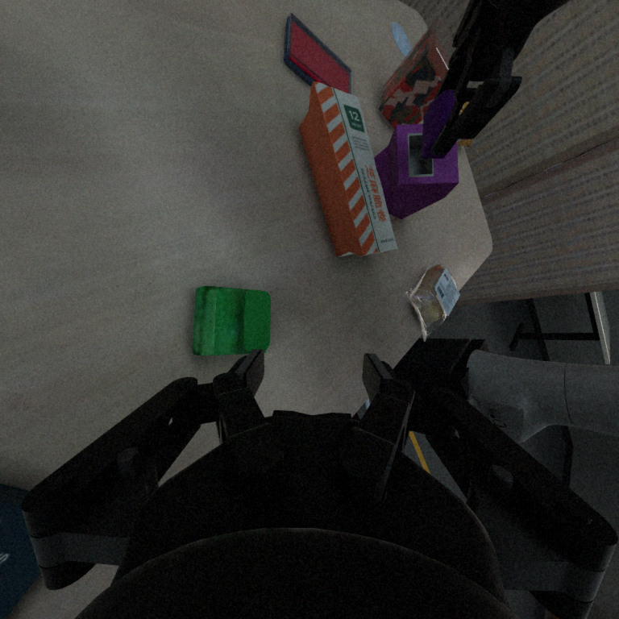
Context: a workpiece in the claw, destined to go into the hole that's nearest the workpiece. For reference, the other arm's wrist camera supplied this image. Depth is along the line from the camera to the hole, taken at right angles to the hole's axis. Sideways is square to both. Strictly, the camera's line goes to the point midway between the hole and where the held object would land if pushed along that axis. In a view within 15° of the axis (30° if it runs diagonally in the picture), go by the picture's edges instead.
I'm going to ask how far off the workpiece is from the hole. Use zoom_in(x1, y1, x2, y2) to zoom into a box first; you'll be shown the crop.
zoom_in(380, 70, 520, 210)
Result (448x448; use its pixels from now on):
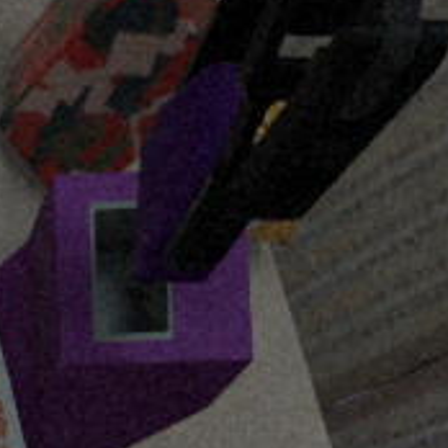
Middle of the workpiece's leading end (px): (172, 217)
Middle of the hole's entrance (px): (131, 270)
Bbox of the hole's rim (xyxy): [93, 206, 169, 334]
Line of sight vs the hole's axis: 44°
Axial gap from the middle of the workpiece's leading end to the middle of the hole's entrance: 33.6 mm
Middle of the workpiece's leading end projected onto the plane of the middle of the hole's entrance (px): (135, 279)
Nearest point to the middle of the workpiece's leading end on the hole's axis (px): (167, 207)
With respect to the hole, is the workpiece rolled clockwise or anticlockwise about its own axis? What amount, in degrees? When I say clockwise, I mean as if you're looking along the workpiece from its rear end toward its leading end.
5° clockwise
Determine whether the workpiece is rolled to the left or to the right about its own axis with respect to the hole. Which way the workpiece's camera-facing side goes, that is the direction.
Left
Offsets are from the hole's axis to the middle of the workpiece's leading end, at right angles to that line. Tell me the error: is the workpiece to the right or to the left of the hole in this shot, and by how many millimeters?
To the right, 4.1 millimeters
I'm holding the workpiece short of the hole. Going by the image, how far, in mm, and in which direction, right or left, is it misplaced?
4.1 mm, right
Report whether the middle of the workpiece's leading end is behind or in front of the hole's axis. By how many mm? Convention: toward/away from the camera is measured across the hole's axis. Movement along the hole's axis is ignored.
3.3 mm in front
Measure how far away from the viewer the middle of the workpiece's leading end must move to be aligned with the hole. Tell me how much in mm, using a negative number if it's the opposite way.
3.3
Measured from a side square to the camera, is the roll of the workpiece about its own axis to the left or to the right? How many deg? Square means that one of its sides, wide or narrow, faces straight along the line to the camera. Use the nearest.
24° right
